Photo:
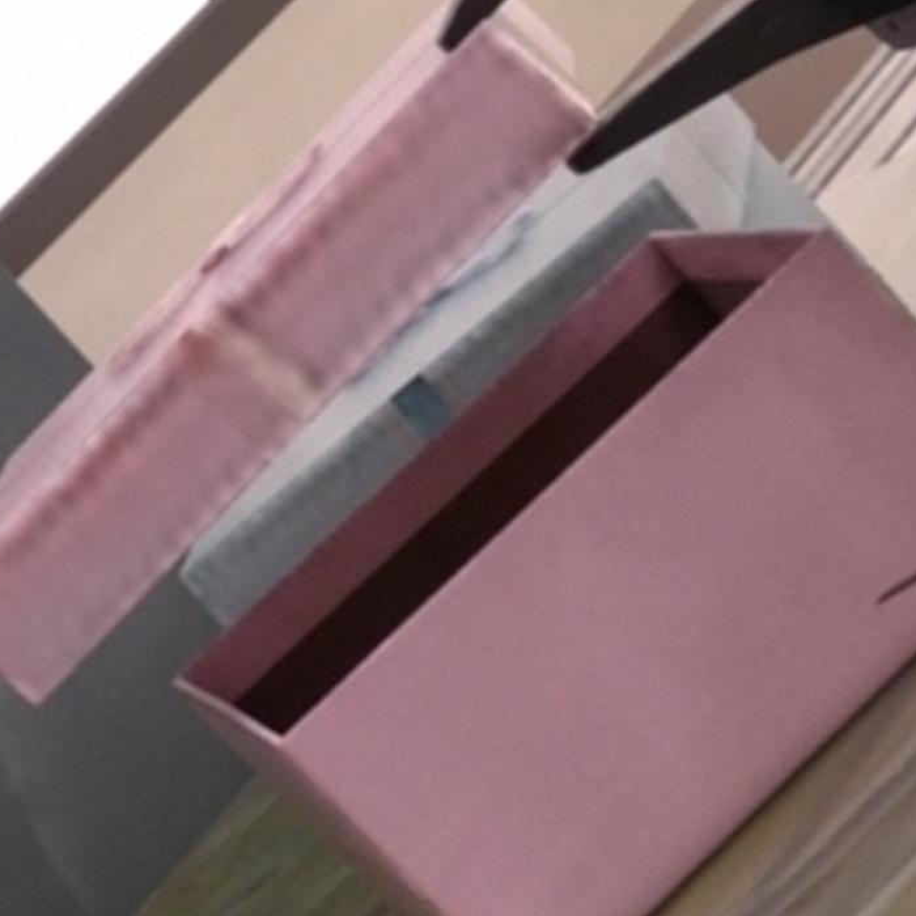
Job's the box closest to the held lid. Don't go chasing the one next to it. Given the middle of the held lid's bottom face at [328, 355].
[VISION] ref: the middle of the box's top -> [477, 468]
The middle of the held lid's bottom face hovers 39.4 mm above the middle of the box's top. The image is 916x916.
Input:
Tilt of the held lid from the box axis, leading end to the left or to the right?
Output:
right
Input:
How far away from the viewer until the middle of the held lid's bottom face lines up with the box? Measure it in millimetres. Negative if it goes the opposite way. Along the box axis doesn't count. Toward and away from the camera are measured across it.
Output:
+9
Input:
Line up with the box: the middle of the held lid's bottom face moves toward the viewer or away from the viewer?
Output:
away
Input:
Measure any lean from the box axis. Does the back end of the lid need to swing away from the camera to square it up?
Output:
No
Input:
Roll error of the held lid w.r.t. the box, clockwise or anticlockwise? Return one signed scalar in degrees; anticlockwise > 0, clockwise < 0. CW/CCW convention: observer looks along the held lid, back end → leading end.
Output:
-14
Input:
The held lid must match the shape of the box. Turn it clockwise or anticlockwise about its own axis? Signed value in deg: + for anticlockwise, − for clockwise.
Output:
+14
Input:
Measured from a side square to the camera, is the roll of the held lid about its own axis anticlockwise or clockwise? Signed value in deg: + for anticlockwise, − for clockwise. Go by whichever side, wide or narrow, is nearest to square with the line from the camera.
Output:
-8
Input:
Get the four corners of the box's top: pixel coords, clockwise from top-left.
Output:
[168, 683], [653, 227], [829, 224], [271, 751]
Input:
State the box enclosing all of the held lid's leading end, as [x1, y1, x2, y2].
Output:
[35, 47, 598, 709]
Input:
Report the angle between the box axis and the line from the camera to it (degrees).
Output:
80
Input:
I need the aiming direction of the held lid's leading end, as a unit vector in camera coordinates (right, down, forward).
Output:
[0.72, 0.68, 0.10]
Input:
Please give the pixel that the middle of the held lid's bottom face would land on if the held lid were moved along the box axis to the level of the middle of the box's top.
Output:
[457, 497]
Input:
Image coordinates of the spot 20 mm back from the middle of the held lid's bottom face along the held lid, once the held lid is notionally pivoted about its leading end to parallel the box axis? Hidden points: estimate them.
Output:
[262, 282]
